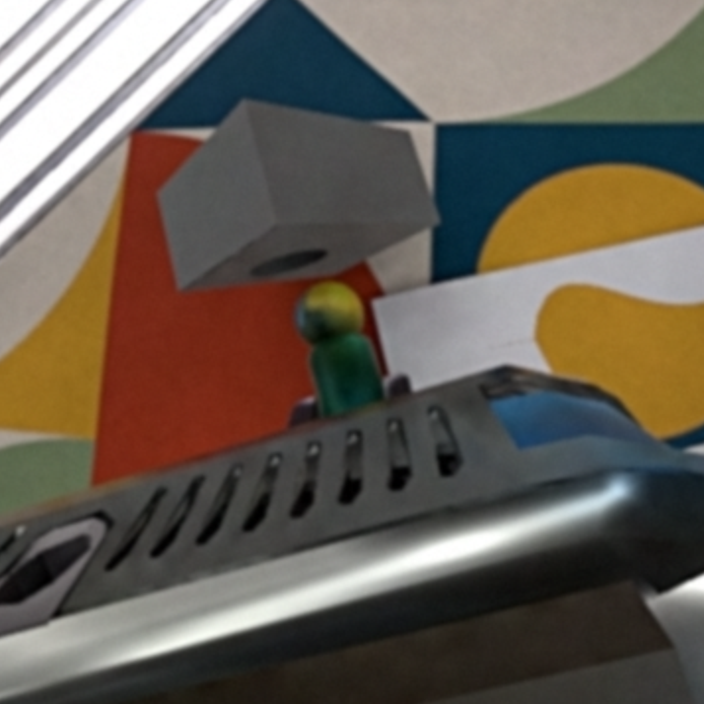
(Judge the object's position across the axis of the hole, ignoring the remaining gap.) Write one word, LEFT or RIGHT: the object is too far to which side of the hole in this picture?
RIGHT
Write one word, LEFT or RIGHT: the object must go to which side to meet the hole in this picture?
LEFT
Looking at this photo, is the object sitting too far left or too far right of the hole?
It's sitting too far right.
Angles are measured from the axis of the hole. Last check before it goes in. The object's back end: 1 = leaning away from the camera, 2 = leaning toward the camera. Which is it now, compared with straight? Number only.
2
